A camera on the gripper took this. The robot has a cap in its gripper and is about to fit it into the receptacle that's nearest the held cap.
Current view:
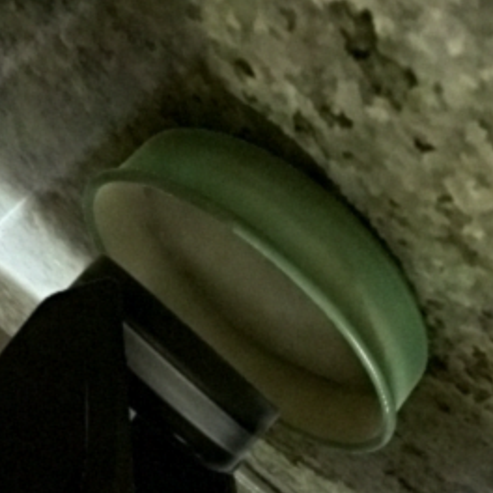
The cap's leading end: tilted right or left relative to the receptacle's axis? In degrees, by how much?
0°

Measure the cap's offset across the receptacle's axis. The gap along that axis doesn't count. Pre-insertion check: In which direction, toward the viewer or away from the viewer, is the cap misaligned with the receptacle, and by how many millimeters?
Toward the viewer, 12.8 mm

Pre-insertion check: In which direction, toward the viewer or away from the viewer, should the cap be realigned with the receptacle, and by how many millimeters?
Away from the viewer, 12.8 mm

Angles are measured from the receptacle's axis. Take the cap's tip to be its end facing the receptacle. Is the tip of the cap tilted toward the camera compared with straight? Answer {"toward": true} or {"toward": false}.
{"toward": true}

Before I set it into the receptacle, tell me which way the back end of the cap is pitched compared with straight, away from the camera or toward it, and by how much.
Away from the camera by 16°

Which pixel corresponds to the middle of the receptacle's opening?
[225, 326]

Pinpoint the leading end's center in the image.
[191, 331]

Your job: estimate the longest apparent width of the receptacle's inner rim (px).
372 px

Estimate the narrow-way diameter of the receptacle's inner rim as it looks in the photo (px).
126 px

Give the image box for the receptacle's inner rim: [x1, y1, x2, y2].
[89, 184, 380, 447]

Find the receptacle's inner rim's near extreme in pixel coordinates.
[279, 269]

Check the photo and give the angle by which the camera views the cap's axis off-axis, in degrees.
89°

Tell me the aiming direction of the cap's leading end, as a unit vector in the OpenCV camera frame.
[0.67, -0.74, 0.01]

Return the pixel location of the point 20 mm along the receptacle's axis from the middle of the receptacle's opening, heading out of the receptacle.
[155, 405]

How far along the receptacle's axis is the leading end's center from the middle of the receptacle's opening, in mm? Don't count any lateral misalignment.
8.9 mm

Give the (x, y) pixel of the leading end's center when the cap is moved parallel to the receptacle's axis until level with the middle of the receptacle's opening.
[225, 294]

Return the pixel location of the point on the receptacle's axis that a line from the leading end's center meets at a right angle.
[194, 361]

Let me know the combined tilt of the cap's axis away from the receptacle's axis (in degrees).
16°
